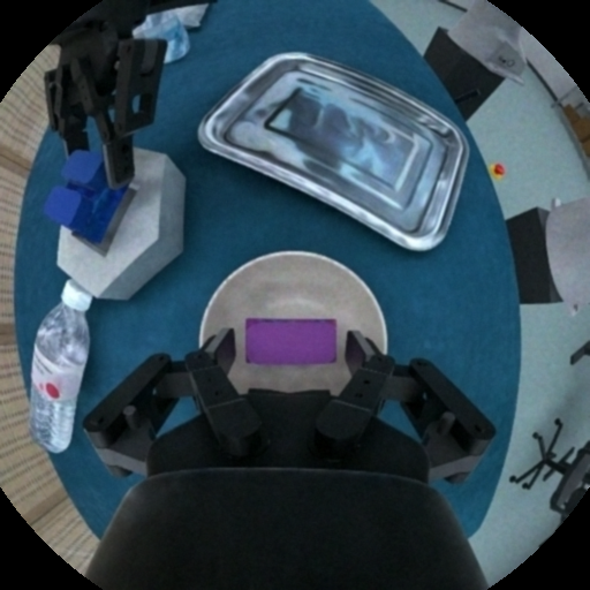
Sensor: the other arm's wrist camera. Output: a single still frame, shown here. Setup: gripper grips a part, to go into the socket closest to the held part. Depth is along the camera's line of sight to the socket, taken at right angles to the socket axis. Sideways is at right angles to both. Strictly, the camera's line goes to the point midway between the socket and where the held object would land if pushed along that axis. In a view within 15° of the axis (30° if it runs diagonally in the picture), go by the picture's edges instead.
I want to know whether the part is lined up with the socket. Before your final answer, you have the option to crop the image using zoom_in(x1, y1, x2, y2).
zoom_in(10, 100, 180, 270)
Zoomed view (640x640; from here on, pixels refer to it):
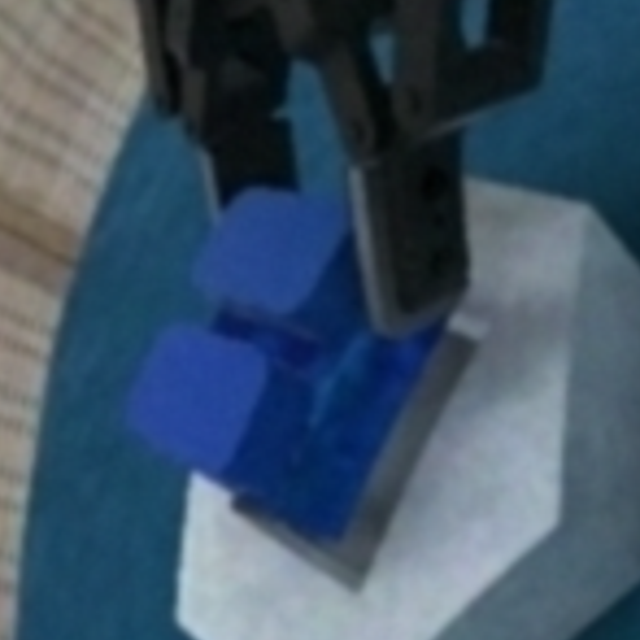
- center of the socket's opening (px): (343, 419)
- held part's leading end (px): (330, 381)
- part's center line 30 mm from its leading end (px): (244, 329)
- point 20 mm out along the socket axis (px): (288, 390)
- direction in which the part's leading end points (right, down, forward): [-0.01, 0.07, 1.00]
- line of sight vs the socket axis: 51°
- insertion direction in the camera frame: [-0.01, 0.05, 1.00]
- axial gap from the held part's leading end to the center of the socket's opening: 9 mm
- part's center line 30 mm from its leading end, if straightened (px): (243, 332)
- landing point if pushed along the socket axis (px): (353, 393)
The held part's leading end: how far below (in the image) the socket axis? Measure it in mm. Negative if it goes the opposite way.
-6
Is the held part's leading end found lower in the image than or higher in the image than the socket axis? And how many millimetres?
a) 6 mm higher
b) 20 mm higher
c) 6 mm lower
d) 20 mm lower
a
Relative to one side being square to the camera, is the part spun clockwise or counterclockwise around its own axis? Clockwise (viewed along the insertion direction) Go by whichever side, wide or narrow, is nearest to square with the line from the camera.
counterclockwise
